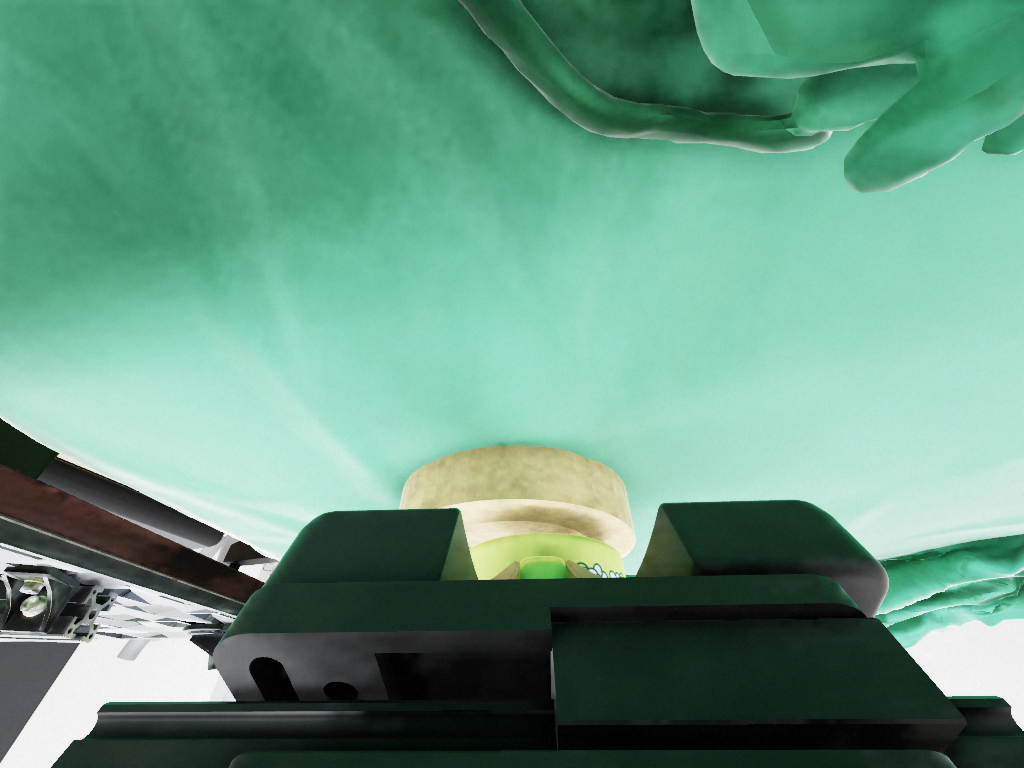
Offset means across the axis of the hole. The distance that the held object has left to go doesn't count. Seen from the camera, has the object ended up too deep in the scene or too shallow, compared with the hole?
Too shallow
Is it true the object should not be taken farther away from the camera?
No
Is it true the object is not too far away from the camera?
Yes
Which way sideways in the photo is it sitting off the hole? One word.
right
